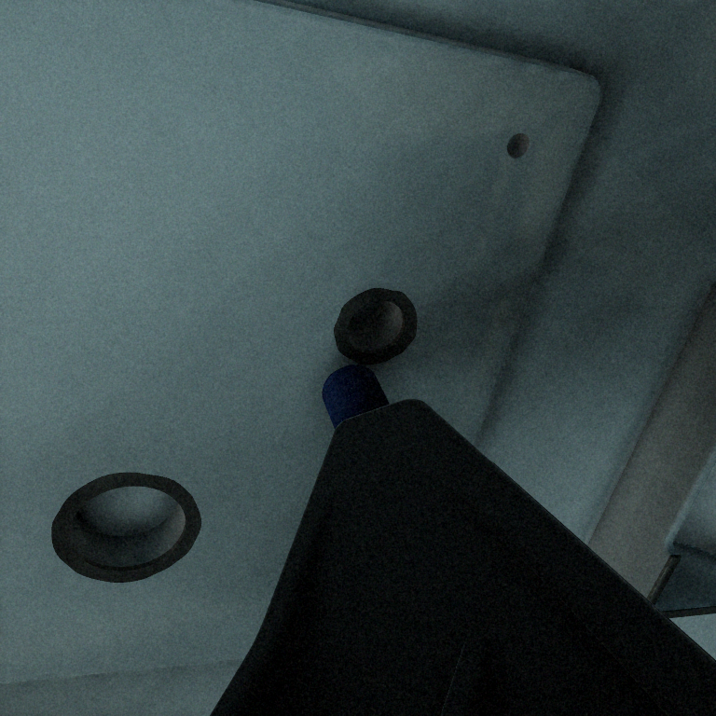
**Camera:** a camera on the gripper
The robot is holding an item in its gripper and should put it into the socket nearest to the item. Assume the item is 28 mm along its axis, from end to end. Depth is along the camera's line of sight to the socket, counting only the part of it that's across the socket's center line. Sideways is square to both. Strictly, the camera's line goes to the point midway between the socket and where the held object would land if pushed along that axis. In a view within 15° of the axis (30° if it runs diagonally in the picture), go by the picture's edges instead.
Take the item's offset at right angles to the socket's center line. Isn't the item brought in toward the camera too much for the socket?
No
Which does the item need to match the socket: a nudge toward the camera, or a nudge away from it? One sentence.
It needs a nudge toward the camera.
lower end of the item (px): (348, 387)
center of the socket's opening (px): (376, 327)
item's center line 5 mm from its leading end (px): (357, 406)
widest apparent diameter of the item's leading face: 58 px
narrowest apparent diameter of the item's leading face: 46 px
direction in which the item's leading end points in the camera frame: [-0.25, -0.52, 0.82]
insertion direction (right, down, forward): [-0.30, -0.50, 0.81]
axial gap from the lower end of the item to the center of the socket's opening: 5.1 mm
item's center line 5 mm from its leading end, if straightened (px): (359, 406)
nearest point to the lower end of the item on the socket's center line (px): (387, 344)
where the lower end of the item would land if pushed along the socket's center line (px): (338, 368)
